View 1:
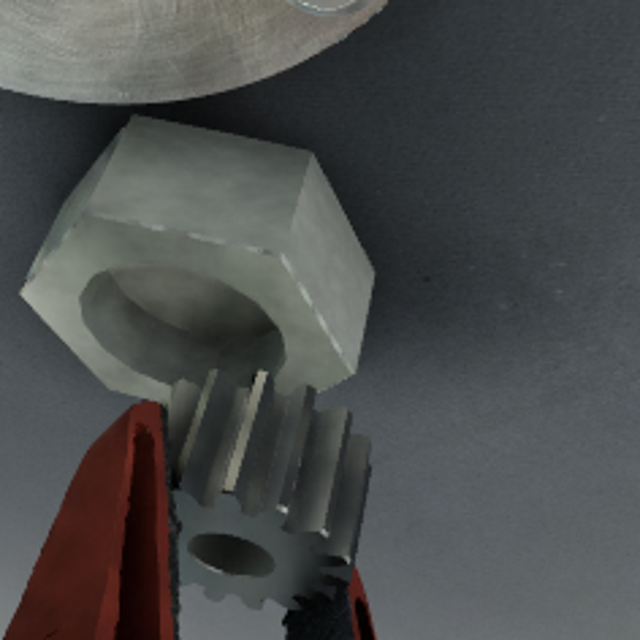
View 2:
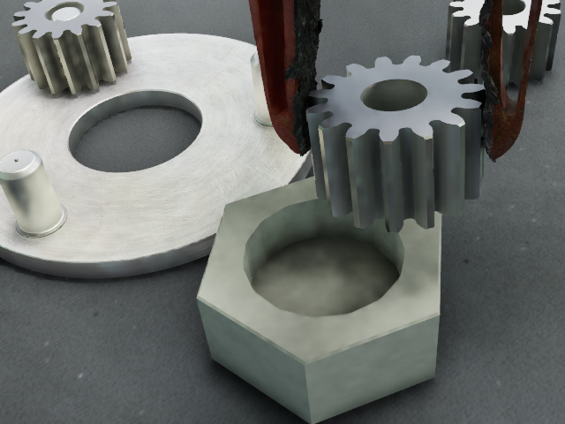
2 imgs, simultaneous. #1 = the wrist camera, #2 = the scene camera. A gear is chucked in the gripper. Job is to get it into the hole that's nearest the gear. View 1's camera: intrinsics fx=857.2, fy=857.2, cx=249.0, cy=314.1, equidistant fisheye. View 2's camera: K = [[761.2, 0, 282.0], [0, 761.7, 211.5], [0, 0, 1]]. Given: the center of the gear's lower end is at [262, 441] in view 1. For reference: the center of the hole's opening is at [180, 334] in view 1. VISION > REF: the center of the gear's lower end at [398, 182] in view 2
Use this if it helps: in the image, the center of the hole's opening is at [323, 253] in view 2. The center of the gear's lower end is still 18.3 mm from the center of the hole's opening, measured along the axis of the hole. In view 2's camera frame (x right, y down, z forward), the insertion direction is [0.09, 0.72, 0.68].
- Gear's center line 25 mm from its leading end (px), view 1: [231, 555]
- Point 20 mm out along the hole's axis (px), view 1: [151, 417]
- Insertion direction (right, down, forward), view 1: [0.24, -0.78, 0.58]
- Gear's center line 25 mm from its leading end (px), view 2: [393, 96]
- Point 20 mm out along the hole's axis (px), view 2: [318, 198]
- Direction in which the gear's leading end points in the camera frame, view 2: [0.13, 0.80, 0.59]
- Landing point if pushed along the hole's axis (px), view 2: [397, 232]
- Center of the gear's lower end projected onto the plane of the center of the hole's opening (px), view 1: [283, 363]
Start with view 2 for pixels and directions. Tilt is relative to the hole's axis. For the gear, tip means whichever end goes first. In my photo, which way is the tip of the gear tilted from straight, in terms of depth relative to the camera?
Toward the camera
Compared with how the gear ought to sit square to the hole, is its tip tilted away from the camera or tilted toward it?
Toward it
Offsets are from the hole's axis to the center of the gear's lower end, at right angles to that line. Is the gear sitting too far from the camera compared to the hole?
Yes
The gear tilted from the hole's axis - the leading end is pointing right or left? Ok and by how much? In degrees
Right, 3 degrees
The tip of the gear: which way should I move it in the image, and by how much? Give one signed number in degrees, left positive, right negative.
3°
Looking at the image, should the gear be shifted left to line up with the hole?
Yes
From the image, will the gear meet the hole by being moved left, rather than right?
Yes
